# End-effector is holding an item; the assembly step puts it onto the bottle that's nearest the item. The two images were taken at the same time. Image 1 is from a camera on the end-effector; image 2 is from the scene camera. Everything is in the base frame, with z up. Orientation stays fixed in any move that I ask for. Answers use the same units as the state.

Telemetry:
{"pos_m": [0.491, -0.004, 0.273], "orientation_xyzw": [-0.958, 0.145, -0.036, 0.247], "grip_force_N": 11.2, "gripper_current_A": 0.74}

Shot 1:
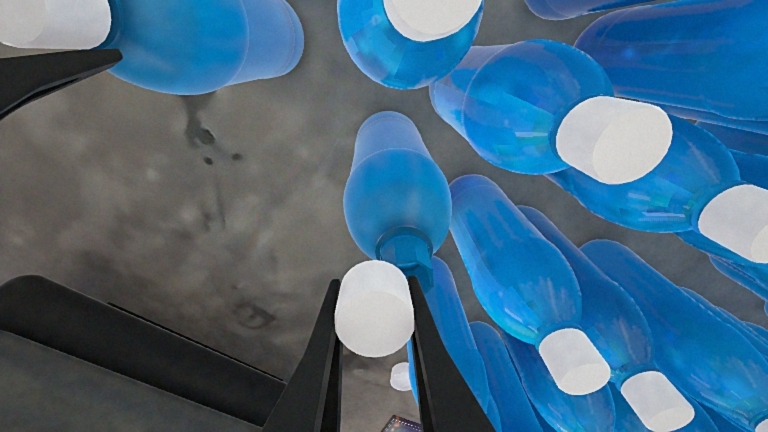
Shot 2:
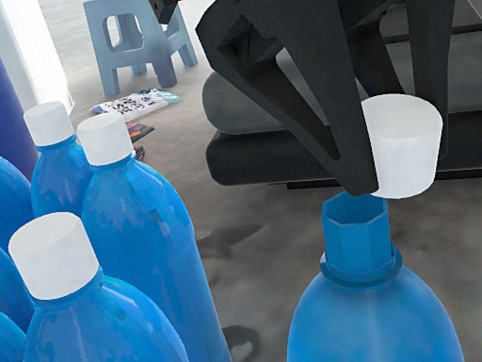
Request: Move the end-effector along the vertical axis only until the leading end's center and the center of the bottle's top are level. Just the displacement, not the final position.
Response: [0.000, 0.000, -0.010]
